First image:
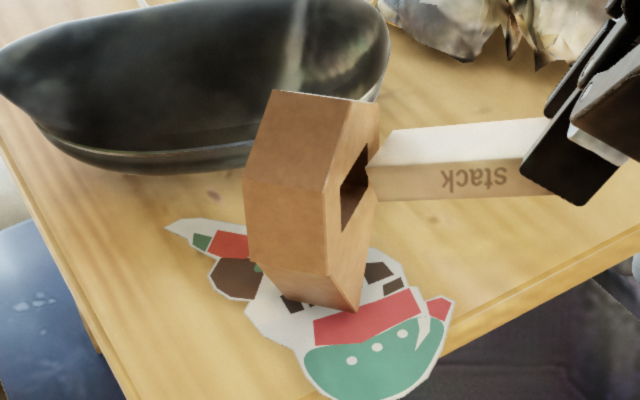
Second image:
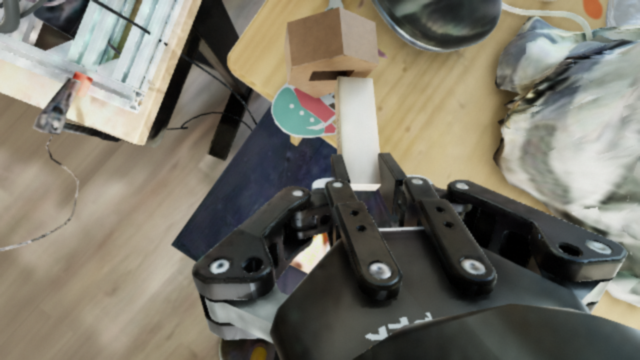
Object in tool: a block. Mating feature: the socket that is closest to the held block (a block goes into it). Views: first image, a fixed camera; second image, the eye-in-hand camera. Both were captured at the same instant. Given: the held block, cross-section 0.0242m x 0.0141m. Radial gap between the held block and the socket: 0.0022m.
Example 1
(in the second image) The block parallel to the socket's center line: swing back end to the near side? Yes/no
no
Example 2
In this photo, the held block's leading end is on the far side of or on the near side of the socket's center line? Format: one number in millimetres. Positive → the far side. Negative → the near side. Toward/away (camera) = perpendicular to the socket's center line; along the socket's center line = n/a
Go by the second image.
4
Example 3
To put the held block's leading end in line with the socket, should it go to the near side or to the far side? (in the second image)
near side
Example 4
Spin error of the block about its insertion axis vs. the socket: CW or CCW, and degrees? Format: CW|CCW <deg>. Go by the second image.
CCW 2
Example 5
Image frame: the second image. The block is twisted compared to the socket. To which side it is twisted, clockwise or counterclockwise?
Counterclockwise
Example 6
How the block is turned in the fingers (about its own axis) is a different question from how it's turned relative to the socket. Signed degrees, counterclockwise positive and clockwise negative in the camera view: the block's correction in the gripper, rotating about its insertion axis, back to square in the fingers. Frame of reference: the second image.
6°
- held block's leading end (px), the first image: [385, 165]
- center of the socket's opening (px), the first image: [354, 186]
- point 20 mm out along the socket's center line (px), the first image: [412, 196]
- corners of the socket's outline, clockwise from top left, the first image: [367, 141], [368, 186], [341, 234], [339, 187]
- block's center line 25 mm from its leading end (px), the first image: [450, 161]
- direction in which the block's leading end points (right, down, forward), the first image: [-0.82, 0.03, 0.57]
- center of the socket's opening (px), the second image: [330, 75]
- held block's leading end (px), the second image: [352, 83]
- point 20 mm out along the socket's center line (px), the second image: [333, 105]
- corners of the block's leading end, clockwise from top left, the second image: [337, 75], [372, 78], [366, 90], [333, 88]
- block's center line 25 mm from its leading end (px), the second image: [355, 115]
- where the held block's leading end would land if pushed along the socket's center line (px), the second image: [352, 74]
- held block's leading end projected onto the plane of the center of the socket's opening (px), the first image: [368, 163]
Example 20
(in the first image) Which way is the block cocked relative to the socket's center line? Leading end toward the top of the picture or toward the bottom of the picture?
down
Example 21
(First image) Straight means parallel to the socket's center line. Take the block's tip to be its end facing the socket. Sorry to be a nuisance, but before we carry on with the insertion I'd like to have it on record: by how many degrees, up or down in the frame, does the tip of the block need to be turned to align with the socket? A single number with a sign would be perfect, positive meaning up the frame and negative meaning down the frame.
+11°
